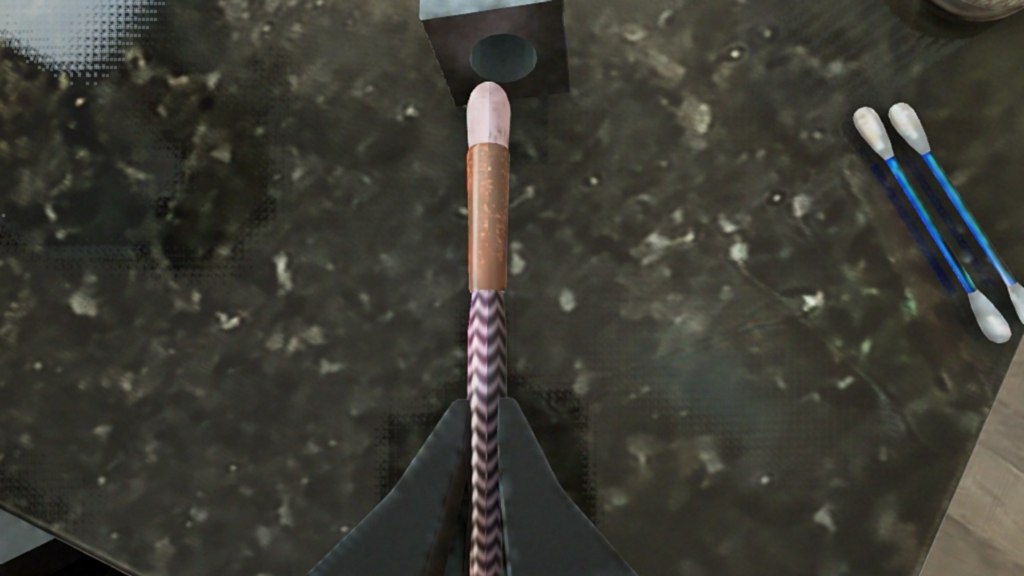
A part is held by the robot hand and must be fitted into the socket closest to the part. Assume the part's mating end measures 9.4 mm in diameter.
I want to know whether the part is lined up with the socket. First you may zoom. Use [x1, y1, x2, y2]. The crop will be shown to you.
[340, 0, 640, 300]
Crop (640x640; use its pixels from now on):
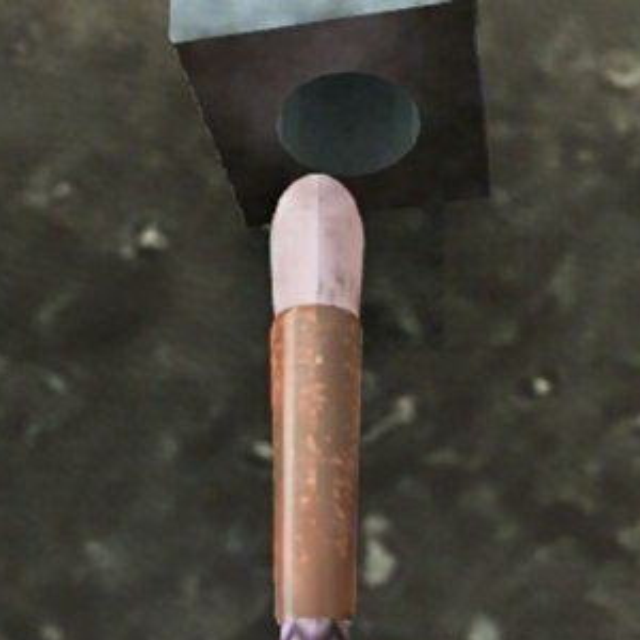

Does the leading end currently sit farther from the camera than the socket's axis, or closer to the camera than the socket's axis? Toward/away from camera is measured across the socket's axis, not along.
Farther

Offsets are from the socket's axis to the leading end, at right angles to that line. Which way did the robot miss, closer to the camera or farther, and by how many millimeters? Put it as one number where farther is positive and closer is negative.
+3.5 mm

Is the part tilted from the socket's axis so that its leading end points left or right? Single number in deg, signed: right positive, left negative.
1

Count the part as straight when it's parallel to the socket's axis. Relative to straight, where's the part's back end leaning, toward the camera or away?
It's leaning away from the camera.

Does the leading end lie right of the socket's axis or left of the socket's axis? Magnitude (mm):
Left, 3.2 mm

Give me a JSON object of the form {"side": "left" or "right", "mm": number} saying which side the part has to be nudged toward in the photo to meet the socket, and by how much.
{"side": "right", "mm": 3.2}

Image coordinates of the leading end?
(317, 179)

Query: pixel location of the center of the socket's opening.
(348, 127)

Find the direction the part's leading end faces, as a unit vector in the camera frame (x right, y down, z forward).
[0.00, -0.99, 0.16]

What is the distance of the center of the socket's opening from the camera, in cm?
12.8 cm

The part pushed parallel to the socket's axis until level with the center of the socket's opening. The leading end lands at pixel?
(317, 151)
